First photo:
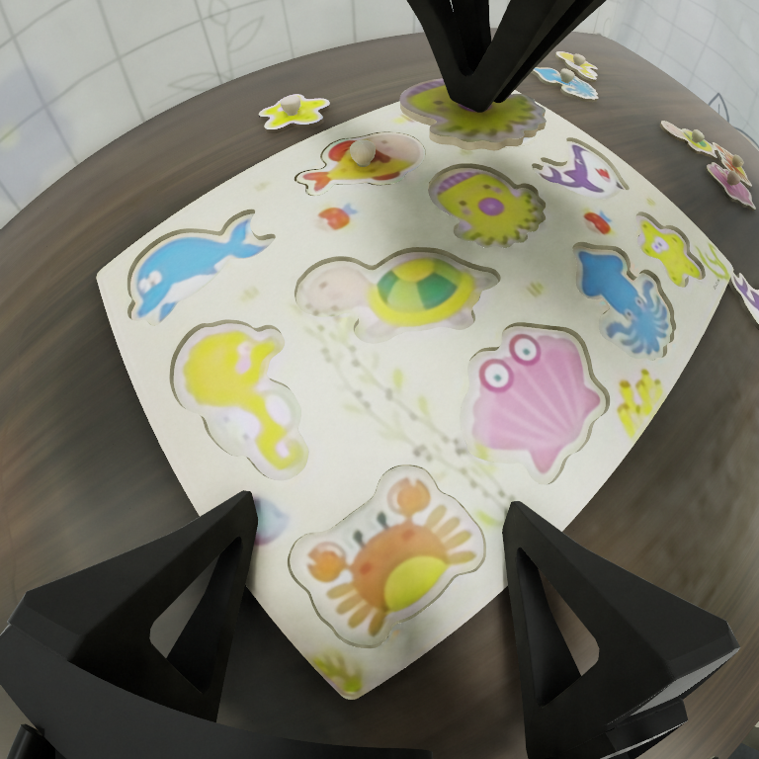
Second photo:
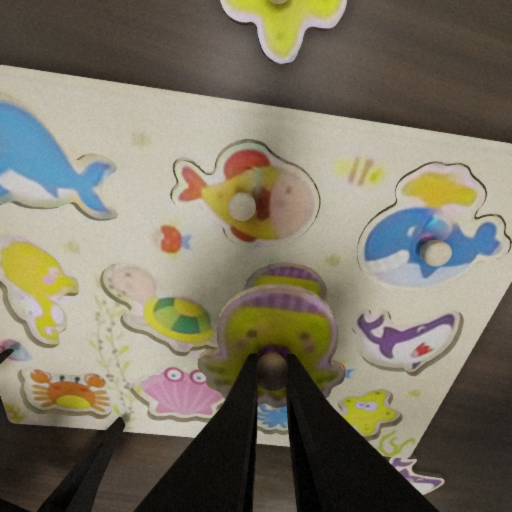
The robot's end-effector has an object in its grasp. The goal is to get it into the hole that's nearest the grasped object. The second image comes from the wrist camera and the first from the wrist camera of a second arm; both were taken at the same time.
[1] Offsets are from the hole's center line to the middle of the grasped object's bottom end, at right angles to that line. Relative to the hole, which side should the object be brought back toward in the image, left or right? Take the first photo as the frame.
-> Right
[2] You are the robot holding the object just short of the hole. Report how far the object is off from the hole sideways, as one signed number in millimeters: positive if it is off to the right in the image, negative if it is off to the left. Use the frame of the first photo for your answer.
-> -15.9 mm
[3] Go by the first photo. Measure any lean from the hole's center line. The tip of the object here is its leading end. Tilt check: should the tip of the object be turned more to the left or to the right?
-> left
